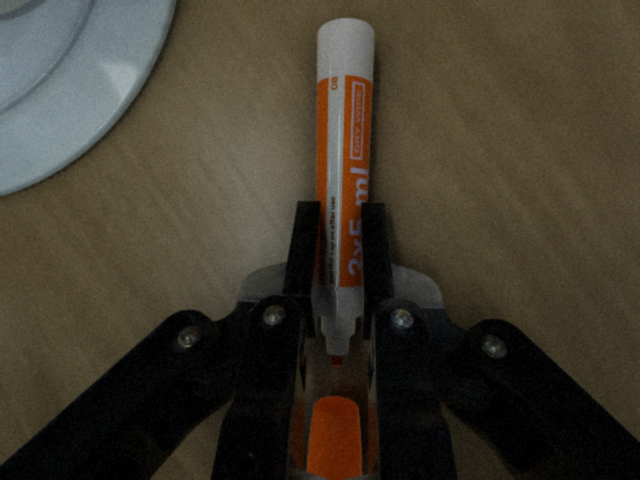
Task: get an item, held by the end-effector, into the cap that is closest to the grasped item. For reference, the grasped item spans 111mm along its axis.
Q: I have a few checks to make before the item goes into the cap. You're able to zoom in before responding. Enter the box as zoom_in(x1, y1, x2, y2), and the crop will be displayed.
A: zoom_in(210, 250, 420, 460)
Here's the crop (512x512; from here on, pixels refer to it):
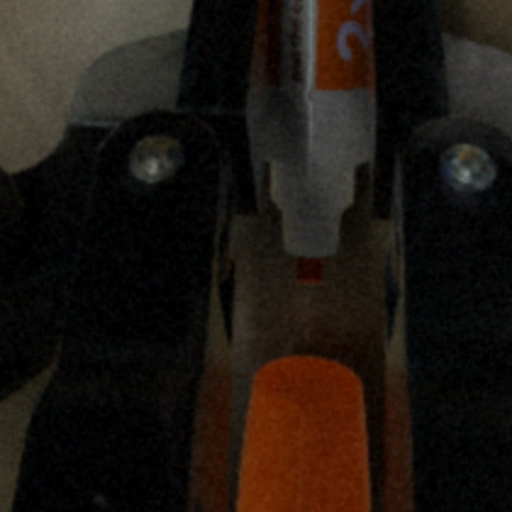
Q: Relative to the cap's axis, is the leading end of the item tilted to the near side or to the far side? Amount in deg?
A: Far side, 2°
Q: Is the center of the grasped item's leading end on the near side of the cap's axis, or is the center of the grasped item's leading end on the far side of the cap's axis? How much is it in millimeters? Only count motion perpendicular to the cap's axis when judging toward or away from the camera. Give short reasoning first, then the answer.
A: Leading end at (309, 287), cap at (307, 380)
Gap along the axis ≈ 12.1 mm
Pushed straight in, it lands at (306, 373)
Its miss has a component of 6.2 px to the far side
Scale that way ≈ 3.42 px/mm
Offset = 6.2 / 3.42 = 1.8 mm
Final answer: Far side, 1.8 mm
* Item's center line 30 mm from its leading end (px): (315, 74)
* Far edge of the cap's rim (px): (308, 358)
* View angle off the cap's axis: 64°
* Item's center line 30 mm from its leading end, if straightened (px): (317, 73)
